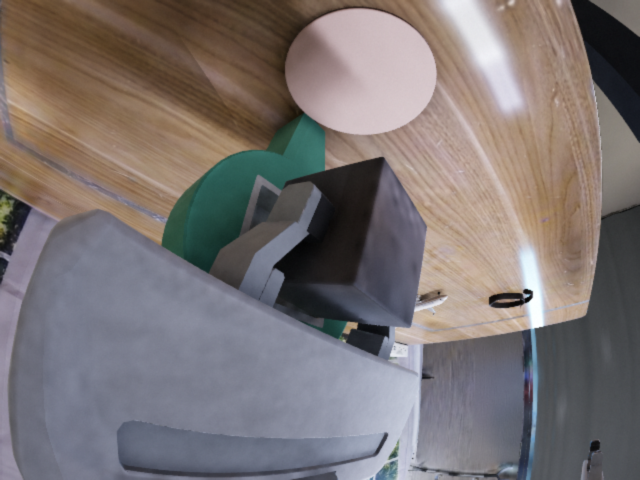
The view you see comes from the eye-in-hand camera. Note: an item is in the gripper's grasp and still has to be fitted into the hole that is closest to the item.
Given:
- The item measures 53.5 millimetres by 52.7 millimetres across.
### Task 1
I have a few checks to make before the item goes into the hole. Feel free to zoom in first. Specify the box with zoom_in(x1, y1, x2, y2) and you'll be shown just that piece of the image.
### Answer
zoom_in(190, 70, 470, 350)
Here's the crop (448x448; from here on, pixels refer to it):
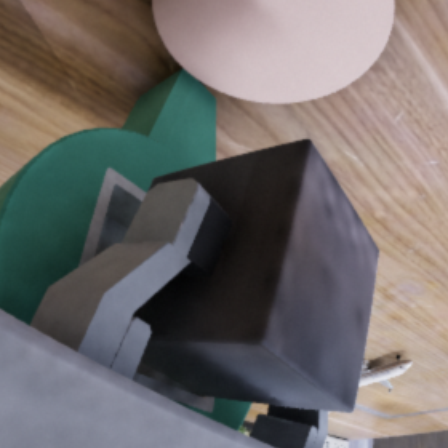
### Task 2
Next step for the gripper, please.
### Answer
Swing the item's rear end 10° up in the image, pivoting on its leading end. Roll it 4° counterclockwise, as seen from its rear end. Then push it straight in.
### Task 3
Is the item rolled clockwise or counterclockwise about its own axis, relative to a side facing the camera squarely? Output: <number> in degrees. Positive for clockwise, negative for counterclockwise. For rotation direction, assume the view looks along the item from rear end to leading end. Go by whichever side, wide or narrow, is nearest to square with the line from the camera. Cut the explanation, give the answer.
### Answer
30
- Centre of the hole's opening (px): x=160, y=294
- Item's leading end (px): x=178, y=291
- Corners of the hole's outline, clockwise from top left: x=114, y=182, x=222, y=257, x=206, y=398, x=72, y=346
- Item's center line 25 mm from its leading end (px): x=241, y=288
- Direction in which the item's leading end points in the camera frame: [-0.77, 0.06, 0.64]
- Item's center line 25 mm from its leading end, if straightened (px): x=239, y=273
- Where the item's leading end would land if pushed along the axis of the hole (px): x=160, y=296
